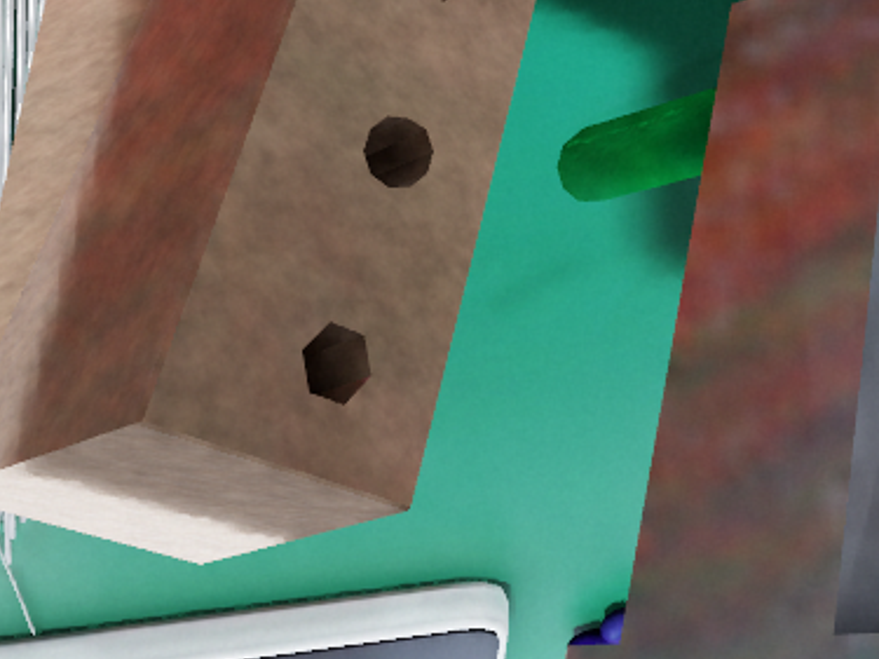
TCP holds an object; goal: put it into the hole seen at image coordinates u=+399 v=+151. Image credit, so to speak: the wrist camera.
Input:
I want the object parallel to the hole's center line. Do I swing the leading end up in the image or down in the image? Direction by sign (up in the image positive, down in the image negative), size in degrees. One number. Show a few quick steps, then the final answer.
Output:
Leading end at (579,168)
10 mm back along its center line: (663,144)
If it were straight, that would be at (666,134)
The difference has a component of 8.0 px down in the image
At about 12.87 px/mm, that's 8.0 / 12.87 = 0.6 mm
Its tail end leans asin(0.6 / 10) = 3° that way, so its leading end points up in the image
Answer: -3
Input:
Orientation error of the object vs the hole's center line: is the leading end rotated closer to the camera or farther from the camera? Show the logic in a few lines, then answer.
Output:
Leading end at (579,168)
10 mm back along its center line: (663,144)
If it were straight, that would be at (666,134)
The difference has a component of 5.9 px closer to the camera
At about 9.01 px/mm, that's 5.9 / 9.01 = 0.7 mm
Its tail end leans asin(0.7 / 10) = 4° that way, so its leading end points farther from the camera
Answer: farther
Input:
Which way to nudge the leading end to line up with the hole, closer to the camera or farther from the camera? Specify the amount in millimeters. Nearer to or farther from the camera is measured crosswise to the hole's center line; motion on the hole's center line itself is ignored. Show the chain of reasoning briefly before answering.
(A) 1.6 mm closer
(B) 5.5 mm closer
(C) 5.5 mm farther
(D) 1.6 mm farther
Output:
Leading end at (579,168), hole at (399,151)
Gap along the axis ≈ 26.5 mm
Pushed straight in, it lands at (379,246)
Its miss has a component of 51.7 px closer to the camera
Scale that way ≈ 9.41 px/mm
Offset = 51.7 / 9.41 = 5.5 mm
Answer: C
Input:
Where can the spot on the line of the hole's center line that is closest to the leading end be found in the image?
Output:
(593,66)
